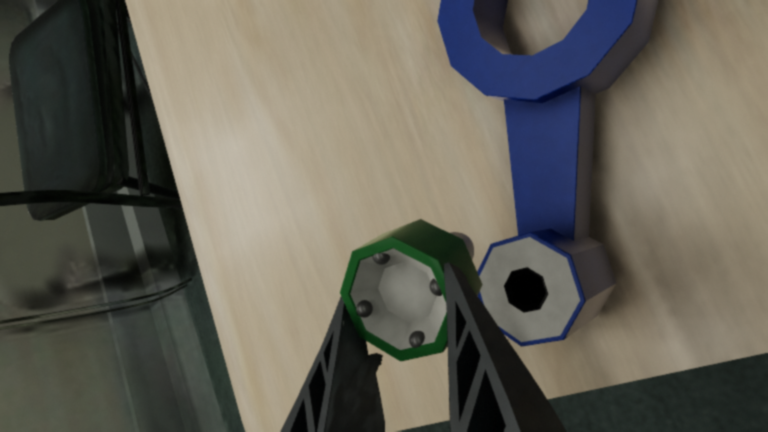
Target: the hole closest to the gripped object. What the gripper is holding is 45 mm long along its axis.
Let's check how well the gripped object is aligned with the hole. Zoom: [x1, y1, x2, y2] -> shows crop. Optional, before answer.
[340, 130, 600, 390]
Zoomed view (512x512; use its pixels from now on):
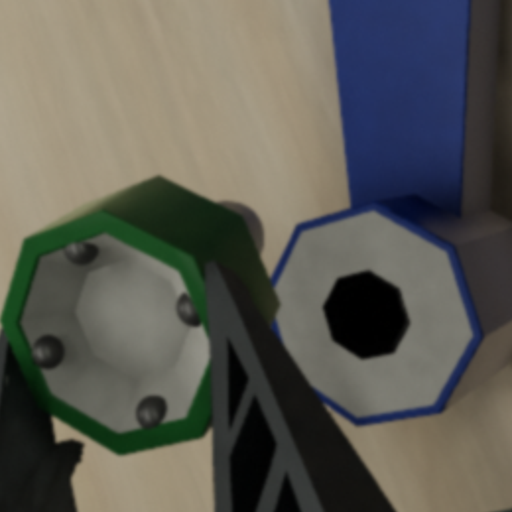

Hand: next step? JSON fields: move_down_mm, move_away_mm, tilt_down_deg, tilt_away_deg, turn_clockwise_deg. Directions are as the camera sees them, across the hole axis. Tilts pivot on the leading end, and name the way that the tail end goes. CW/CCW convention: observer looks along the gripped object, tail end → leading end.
{"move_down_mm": 18.9, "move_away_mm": -7.4, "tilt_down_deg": -14, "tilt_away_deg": 4, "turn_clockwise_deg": 0}
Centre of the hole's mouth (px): [365, 315]
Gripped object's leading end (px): [235, 230]
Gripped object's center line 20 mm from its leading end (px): [187, 271]
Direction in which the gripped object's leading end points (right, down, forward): [0.46, -0.24, 0.85]
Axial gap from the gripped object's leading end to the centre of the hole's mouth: 21.4 mm
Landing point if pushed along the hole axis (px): [293, 220]
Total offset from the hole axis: 20.3 mm
